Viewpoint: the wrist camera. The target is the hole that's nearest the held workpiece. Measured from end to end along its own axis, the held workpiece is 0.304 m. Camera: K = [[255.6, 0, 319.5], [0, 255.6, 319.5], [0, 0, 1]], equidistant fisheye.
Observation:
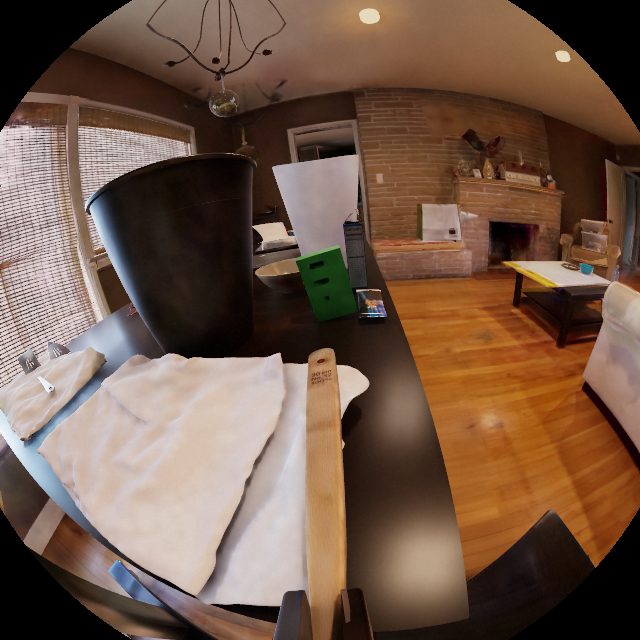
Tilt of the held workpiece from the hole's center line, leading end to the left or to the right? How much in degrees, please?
0.3° left
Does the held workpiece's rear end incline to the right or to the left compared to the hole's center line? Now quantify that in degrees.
0.3° right
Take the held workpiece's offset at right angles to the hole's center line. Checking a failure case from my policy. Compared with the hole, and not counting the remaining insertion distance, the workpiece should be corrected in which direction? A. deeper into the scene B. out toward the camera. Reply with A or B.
B
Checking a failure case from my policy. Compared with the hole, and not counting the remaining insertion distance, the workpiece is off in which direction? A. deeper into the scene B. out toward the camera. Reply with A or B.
A
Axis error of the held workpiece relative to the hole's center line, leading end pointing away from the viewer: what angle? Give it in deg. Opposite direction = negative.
4.0
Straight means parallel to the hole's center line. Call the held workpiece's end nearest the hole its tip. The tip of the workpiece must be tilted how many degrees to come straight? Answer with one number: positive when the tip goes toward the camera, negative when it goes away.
+4.0°
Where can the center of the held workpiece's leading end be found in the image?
(321, 352)
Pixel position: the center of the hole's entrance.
(321, 282)
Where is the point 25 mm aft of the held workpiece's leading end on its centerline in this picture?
(322, 367)
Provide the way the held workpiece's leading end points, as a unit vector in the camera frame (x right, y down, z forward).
[-0.01, -0.36, 0.93]
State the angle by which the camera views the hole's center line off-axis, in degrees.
16.6
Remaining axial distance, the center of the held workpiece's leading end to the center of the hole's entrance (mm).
Unclear at this size: about 165 to 206 mm. A closer look would settle it.
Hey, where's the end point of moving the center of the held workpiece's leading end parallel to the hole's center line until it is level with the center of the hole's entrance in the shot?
(319, 284)
